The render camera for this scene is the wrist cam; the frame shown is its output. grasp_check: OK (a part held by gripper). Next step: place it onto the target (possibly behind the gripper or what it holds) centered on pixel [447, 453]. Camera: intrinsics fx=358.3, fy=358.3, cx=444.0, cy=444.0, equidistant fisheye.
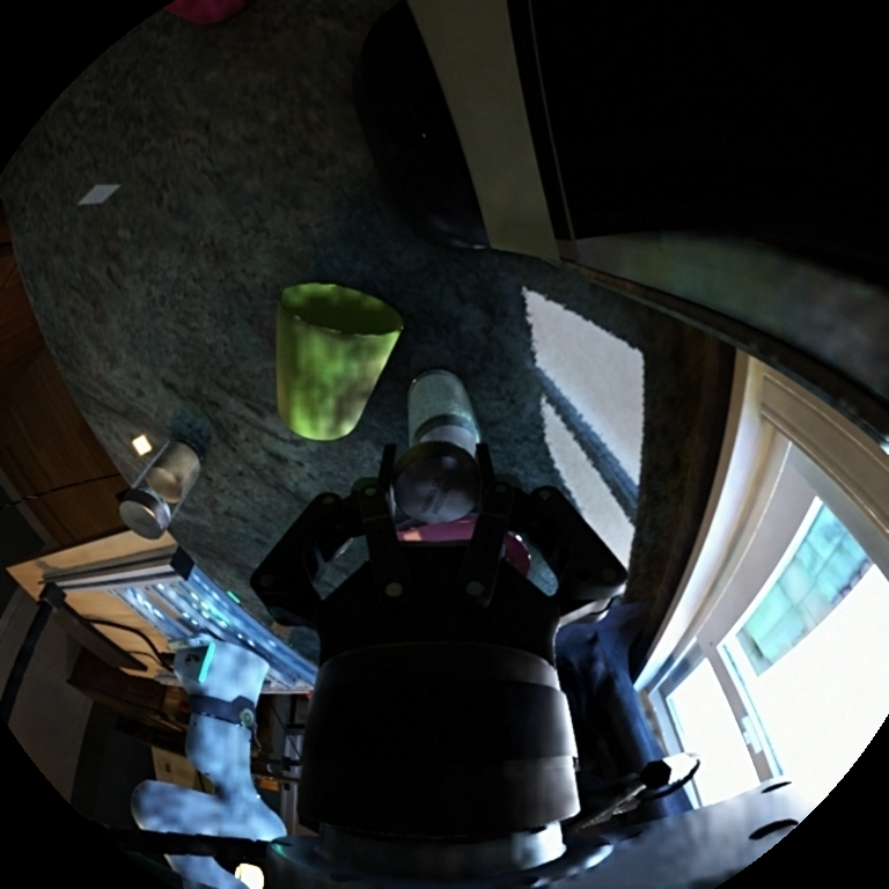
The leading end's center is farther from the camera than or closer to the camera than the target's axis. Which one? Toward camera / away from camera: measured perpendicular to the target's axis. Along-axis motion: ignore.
Closer
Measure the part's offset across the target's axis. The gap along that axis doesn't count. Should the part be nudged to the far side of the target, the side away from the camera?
Yes
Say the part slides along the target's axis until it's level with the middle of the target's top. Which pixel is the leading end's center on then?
x=433, y=451
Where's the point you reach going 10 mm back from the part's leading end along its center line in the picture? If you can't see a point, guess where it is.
x=436, y=487
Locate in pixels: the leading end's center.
x=436, y=475
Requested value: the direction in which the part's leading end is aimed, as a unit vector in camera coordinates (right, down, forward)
[-0.04, -0.55, 0.83]
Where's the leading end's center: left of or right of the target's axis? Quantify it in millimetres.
Left, 8.2 mm
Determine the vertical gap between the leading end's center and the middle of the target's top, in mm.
22.4 mm
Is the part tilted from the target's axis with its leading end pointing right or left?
Right
